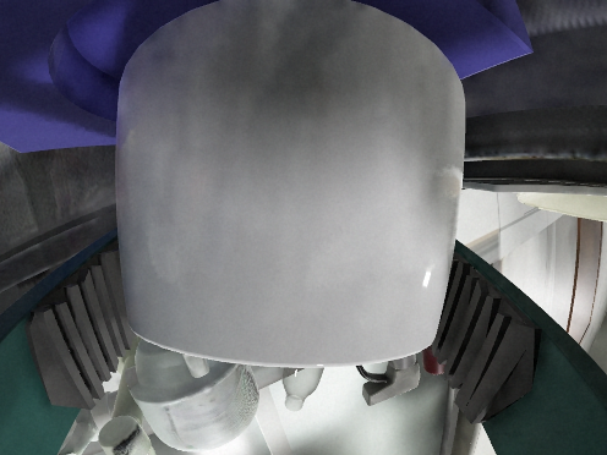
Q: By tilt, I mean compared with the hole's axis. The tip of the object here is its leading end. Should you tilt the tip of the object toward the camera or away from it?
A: toward
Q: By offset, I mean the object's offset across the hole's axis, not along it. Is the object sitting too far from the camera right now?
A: No
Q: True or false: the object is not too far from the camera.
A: True
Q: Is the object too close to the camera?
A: Yes.
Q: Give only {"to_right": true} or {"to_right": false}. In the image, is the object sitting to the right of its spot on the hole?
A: {"to_right": true}
